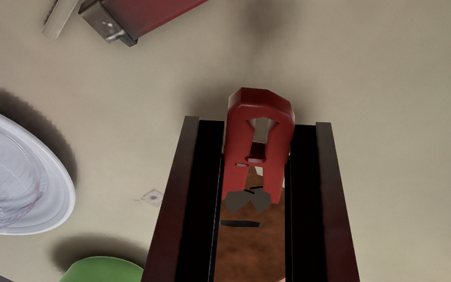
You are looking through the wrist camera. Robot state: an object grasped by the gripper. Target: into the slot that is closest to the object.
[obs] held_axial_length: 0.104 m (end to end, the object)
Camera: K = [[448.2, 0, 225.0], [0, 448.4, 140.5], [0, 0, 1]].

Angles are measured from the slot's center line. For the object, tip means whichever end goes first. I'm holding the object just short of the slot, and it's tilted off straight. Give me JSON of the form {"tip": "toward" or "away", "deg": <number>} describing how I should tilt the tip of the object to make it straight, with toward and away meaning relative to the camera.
{"tip": "toward", "deg": 19}
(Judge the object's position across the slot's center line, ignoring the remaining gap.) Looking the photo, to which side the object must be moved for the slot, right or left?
Left
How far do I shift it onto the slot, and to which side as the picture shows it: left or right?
2 mm to the left
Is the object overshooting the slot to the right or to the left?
right
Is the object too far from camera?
No
